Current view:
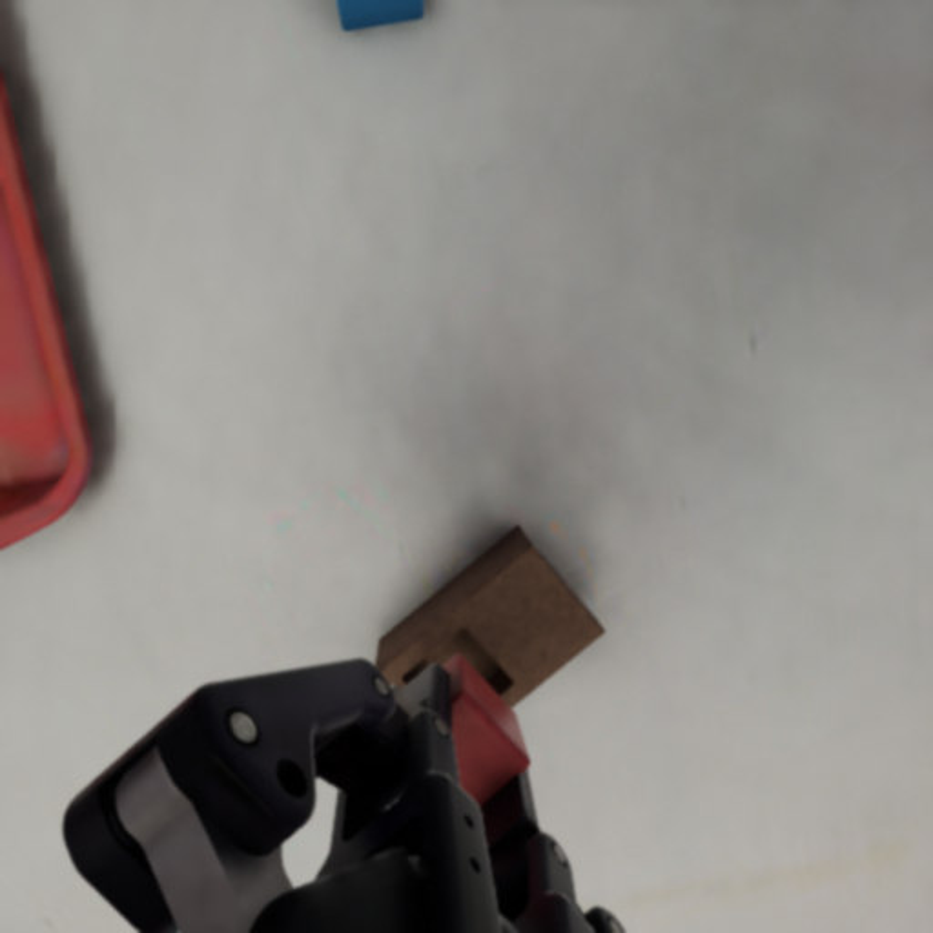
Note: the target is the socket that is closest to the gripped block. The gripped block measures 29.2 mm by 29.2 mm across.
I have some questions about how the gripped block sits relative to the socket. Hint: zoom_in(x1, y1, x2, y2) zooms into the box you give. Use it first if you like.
zoom_in(330, 560, 580, 810)
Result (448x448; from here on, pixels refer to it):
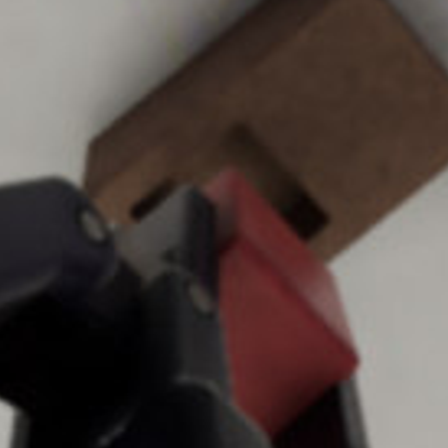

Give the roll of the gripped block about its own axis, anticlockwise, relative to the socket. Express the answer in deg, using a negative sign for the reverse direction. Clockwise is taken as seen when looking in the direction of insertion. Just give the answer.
2

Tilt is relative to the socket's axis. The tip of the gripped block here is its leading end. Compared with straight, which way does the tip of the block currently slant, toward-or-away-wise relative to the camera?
Away from the camera

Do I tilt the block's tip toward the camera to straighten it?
Yes.

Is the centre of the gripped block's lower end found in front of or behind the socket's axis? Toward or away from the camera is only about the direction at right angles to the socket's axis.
in front

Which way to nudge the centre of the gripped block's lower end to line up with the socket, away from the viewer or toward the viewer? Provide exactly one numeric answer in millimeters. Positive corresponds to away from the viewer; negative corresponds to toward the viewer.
3
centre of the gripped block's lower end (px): (224, 272)
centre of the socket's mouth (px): (230, 216)
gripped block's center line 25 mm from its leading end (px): (230, 348)
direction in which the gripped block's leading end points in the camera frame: [-0.06, -0.06, 1.00]
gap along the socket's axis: 24 mm
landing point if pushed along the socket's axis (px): (217, 205)
